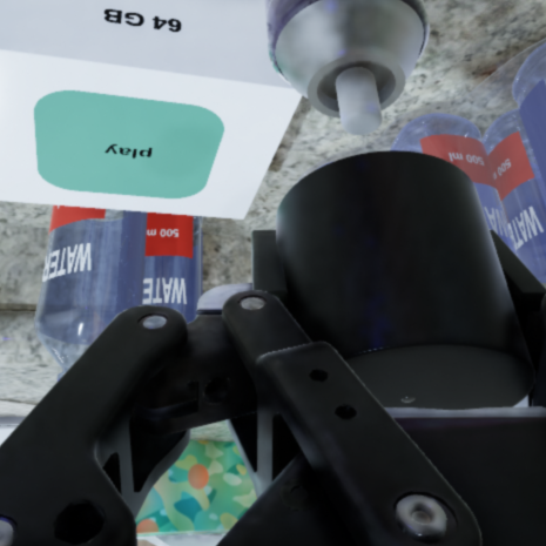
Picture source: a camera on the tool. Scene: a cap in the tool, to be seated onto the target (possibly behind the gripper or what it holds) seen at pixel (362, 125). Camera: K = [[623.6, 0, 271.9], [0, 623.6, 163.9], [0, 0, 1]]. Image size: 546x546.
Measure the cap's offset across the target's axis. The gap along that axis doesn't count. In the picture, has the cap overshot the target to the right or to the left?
It has overshot to the left.
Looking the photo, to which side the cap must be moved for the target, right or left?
Right
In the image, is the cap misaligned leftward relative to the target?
Yes
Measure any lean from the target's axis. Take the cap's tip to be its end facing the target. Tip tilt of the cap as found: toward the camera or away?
As found, the tip is tilted 8° away from the camera.
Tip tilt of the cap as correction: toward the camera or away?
As correction, the tip should be tilted 8° toward the camera.
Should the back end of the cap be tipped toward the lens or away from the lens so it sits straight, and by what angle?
Away from the lens, 8°
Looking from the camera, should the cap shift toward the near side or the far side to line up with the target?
Far side
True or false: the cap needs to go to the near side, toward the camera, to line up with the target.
False
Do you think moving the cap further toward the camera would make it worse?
Yes
